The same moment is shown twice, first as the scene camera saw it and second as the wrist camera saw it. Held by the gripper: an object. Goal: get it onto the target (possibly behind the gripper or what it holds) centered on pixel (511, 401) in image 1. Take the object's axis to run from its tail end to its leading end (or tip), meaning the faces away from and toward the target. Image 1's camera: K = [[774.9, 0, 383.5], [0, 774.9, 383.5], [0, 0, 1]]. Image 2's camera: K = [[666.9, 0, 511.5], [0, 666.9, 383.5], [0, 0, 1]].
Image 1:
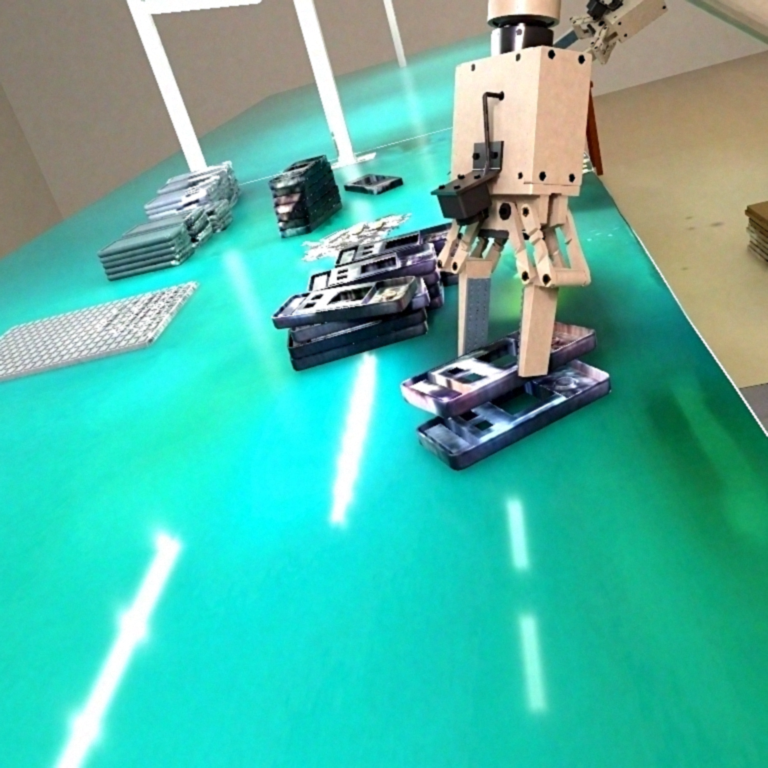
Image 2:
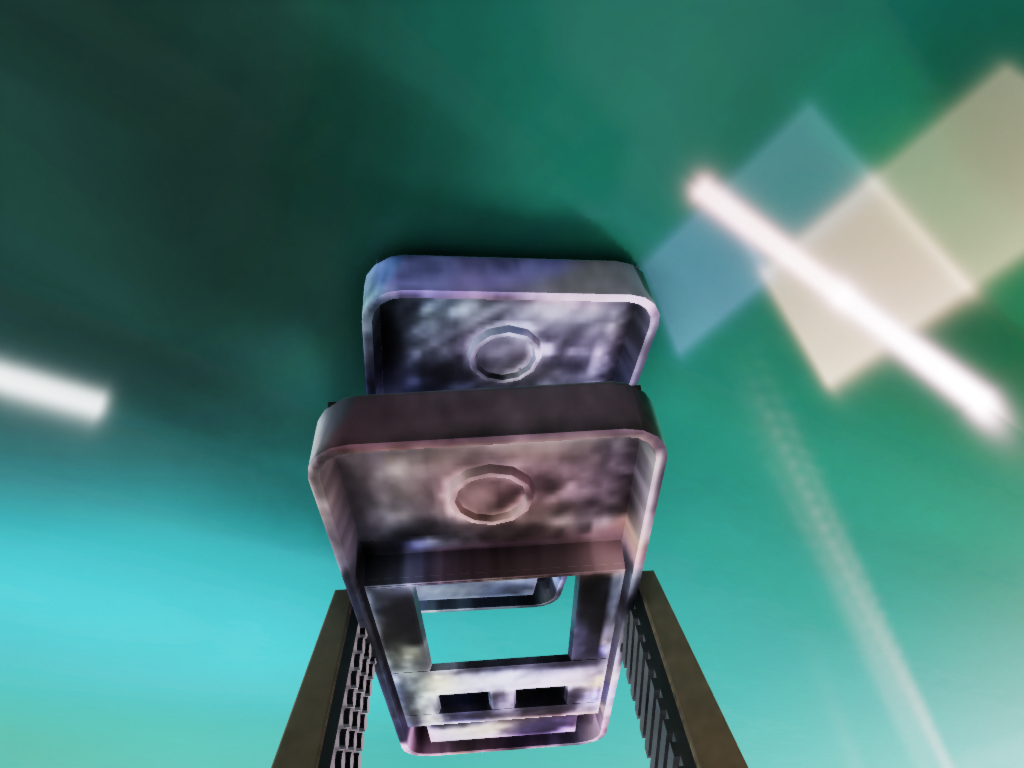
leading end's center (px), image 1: (501, 373)
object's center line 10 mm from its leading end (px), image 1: (499, 359)
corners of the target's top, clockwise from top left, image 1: (411, 427), (562, 353), (614, 375), (451, 458)
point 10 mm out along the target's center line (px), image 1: (508, 389)
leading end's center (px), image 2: (496, 592)
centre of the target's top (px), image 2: (488, 498)
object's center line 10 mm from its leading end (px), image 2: (498, 634)
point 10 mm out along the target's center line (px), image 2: (492, 534)
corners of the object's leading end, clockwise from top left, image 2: (312, 393), (654, 374), (596, 699), (408, 713)
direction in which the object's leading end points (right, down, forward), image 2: [-0.07, -0.68, 0.73]
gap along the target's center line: 23.4 mm
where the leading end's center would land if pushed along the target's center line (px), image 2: (488, 504)
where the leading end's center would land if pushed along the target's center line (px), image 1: (508, 403)

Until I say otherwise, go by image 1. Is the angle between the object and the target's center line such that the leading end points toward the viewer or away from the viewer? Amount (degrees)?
toward, 4°

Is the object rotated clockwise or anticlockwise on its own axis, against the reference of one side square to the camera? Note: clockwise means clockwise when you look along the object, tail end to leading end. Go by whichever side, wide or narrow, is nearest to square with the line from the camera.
anticlockwise

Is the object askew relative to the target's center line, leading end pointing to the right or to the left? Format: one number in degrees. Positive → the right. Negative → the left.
-2

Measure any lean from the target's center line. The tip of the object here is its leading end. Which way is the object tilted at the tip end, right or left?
Left

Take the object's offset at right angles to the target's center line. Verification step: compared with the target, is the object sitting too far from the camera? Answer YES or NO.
NO

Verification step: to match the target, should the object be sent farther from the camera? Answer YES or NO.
YES

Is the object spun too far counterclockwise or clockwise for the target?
Counterclockwise

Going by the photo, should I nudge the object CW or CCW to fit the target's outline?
Nudge it 7° CW.

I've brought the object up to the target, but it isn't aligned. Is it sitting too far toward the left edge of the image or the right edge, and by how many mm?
The left edge, 2.4 mm

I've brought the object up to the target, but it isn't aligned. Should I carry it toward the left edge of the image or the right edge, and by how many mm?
The right edge, 2.4 mm
